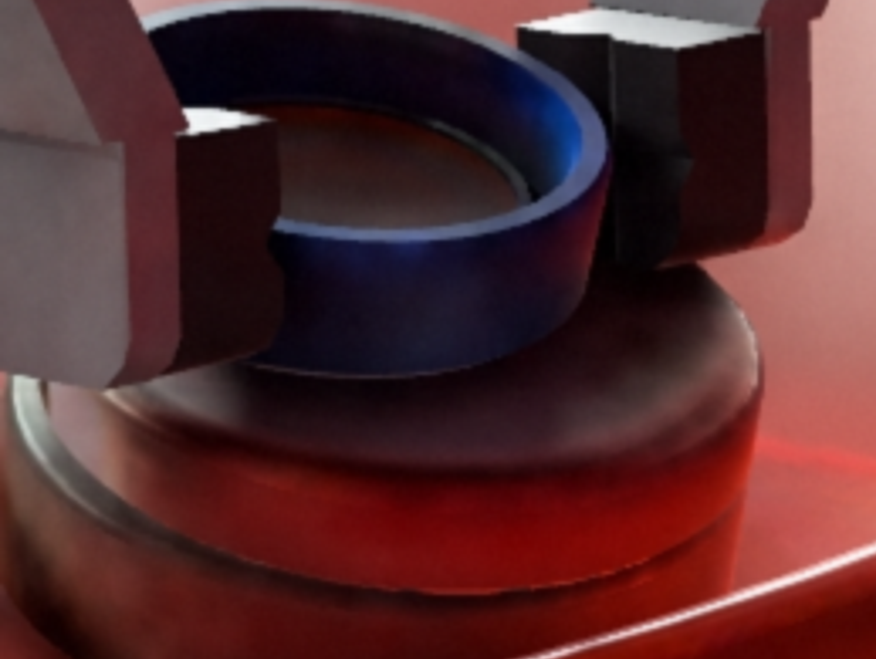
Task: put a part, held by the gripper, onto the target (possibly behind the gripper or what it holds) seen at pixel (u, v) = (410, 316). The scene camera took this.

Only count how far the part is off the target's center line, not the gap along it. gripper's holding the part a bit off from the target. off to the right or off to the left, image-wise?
to the left
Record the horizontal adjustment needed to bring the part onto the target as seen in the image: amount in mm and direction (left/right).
7.2 mm right
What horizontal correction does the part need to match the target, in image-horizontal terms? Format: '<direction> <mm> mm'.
right 7.2 mm
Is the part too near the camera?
No
